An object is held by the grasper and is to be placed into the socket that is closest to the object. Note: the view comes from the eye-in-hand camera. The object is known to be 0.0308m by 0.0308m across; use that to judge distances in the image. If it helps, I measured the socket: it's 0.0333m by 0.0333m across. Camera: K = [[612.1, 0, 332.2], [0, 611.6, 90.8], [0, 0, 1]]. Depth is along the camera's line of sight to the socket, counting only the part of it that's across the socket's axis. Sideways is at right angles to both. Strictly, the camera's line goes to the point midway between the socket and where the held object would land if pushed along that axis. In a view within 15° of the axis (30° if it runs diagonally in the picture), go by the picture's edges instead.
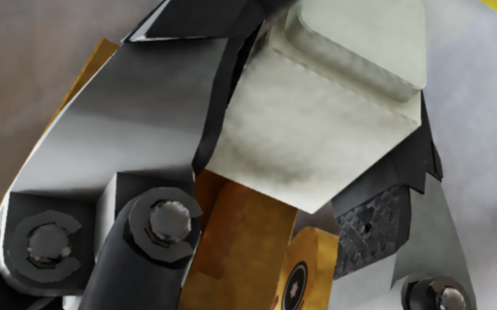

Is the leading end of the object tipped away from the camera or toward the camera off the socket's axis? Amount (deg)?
6° toward
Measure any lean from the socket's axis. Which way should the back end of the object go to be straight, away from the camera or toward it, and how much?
Toward the camera, 6 degrees.
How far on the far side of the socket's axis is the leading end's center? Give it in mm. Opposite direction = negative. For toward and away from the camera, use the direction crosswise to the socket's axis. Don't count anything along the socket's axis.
+13.1
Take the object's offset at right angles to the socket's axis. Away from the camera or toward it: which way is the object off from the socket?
away
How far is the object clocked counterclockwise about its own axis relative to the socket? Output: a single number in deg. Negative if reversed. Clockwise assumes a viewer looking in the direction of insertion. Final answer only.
+3
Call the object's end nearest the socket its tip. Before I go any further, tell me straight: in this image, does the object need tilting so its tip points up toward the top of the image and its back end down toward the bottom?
Yes
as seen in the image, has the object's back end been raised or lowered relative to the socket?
it's been raised.
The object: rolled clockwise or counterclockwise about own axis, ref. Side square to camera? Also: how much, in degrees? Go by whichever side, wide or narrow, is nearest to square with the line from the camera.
22° counterclockwise
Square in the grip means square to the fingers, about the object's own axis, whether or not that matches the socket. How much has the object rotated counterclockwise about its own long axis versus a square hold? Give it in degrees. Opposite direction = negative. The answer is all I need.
-9
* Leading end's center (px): (261, 129)
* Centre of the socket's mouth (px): (178, 182)
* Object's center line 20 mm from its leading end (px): (307, 78)
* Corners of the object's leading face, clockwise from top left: (213, 51), (327, 107), (313, 215), (177, 158)
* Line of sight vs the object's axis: 43°
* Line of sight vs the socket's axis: 28°
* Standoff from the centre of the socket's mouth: 18.6 mm
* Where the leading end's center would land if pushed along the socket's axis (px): (225, 160)
